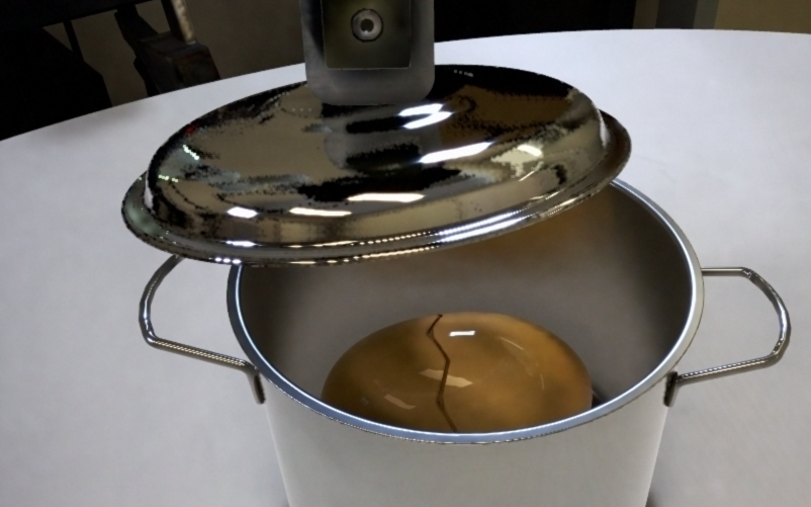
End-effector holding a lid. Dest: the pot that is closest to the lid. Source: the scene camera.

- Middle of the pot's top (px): (469, 260)
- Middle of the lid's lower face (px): (383, 157)
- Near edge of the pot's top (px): (488, 444)
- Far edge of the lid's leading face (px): (393, 96)
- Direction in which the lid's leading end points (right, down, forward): [0.08, 0.88, 0.47]
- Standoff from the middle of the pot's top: 19.1 mm
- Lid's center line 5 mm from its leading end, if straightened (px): (382, 134)
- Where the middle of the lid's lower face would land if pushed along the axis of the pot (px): (390, 237)
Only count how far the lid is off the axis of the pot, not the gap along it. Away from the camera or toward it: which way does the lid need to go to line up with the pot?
toward
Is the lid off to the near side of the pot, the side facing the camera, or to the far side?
far
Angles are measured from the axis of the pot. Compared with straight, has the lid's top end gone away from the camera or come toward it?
Away
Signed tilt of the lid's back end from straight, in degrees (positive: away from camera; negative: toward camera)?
+13°
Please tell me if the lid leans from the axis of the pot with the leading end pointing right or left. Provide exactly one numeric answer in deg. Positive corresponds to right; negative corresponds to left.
5
